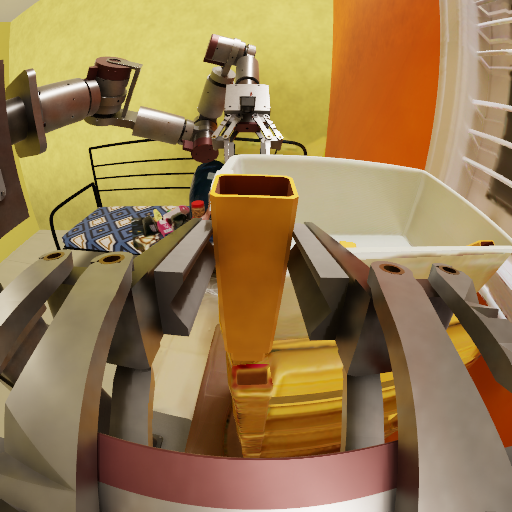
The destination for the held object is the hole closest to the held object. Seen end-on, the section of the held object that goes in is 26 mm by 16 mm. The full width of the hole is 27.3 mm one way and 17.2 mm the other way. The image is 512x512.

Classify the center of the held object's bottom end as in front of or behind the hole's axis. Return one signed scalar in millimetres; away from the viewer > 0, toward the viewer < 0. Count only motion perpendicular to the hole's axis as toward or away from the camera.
6.7
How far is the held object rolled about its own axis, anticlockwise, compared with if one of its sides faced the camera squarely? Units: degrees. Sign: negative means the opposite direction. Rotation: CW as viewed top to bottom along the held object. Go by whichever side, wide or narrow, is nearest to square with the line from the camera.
1
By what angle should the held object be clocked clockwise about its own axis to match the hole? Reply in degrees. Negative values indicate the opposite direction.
-2
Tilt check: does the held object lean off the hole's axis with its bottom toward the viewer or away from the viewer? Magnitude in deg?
7° away
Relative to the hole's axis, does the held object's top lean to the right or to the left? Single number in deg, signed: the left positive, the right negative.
-1
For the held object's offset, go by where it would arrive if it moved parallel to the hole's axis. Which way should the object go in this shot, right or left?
It should go right.
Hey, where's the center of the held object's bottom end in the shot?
(247, 351)
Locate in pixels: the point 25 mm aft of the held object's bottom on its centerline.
(248, 336)
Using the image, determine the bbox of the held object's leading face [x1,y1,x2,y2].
[231, 343, 264, 360]
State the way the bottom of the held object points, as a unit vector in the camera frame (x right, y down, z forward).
[-0.04, 0.75, 0.66]
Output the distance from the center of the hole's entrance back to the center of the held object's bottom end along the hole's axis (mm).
30.1
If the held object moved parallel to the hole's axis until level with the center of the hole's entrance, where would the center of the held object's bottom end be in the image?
(248, 370)
